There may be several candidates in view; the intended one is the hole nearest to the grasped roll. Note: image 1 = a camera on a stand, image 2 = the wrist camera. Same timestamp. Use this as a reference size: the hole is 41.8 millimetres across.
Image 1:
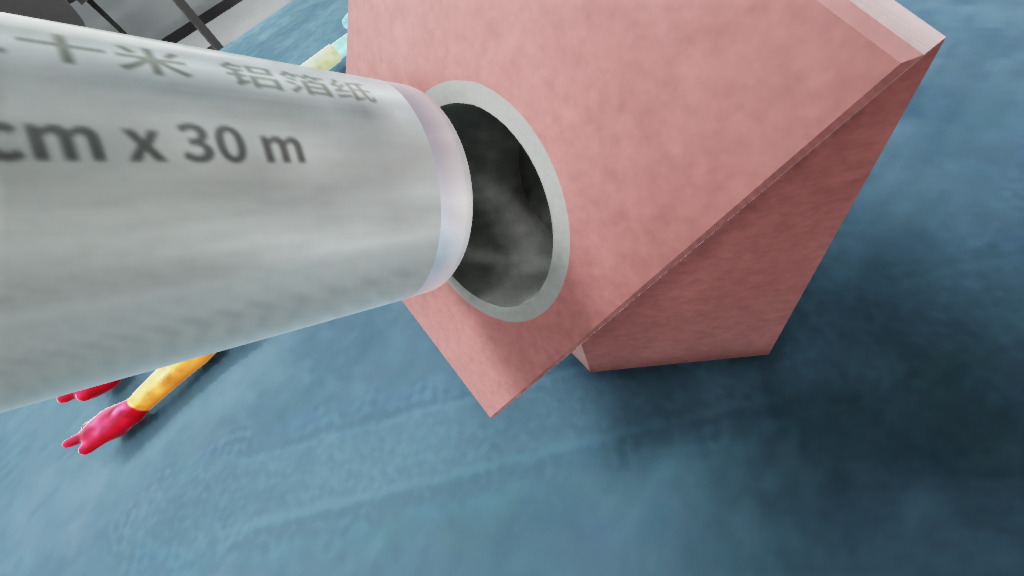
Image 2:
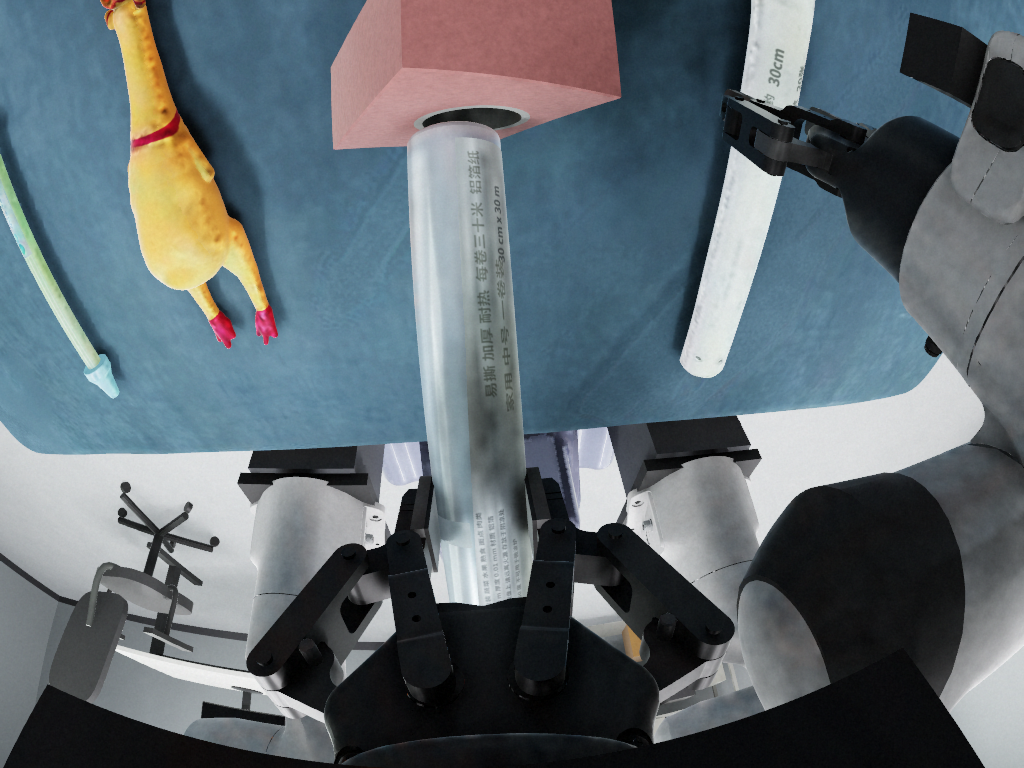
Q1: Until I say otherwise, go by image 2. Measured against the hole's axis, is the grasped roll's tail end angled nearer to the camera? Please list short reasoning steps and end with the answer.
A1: If it were straight, the grasped roll would be seen about 78° from end-on
It's seen about 65° from end-on
Its tail end leans 78 - 65 = 13° nearer to the camera, so its leading end points further from the camera
=> Yes
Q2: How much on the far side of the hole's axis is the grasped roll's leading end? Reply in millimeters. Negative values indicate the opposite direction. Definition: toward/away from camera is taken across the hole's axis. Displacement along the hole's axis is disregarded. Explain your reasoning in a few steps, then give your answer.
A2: Image 2: leading end at [453, 139], hole at [472, 120]
Image 1: leading end at [411, 195], hole at [472, 214]
Let g be the gap along the axis, d the offset away from image 2's camera, and s the offset to the right in image 2
s ≈ -8.2 mm
In image 2 it looks 7.3 mm out along the axis: 0.97 g + 0.24 d = 7.3
In image 1 it looks -7.9 mm across the axis (down is positive): 0.83 d + 0.55 s = -7.9
Solving: g = 8.5 mm, d = -4.1 mm
=> -4.1
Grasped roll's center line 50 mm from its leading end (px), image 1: [14, 218]
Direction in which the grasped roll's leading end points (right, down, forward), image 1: [0.66, -0.22, 0.72]
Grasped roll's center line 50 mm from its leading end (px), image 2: [460, 253]
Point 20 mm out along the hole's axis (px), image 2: [474, 165]
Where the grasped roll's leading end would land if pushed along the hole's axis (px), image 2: [452, 120]
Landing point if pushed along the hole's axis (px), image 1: [446, 183]
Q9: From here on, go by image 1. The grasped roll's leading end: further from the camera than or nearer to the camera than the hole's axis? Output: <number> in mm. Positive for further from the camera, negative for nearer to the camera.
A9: 5.1
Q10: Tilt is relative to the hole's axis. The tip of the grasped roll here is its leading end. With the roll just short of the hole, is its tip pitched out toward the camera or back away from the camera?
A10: Back away from the camera
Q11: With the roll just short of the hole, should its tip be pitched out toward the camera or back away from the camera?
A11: Out toward the camera
